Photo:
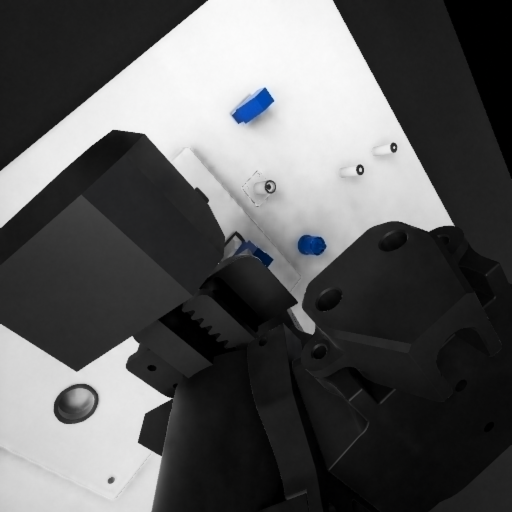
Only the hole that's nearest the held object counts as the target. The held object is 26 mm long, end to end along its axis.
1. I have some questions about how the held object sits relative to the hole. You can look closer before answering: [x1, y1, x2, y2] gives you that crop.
[180, 200, 280, 300]
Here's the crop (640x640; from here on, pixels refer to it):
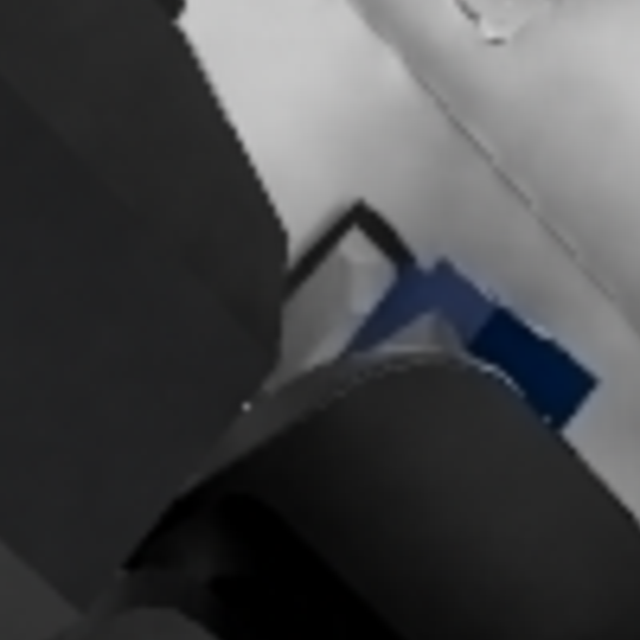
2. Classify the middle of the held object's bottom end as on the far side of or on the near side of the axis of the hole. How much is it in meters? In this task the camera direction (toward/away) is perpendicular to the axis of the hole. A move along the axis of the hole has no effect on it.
far side, 0.0040 m
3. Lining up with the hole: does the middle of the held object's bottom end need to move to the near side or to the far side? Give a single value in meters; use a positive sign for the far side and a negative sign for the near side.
-0.0040
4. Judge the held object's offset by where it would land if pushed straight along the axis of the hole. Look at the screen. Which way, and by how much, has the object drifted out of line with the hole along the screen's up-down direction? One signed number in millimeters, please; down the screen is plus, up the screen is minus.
+1.3 mm
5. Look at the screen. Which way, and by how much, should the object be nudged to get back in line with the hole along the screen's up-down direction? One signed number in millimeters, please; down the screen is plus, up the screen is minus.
-1.3 mm
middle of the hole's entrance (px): [329, 325]
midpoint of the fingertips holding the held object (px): [438, 405]
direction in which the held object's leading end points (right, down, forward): [-0.33, -0.30, 0.90]
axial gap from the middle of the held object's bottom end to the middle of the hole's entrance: 0.0061 m
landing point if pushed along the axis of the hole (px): [363, 344]
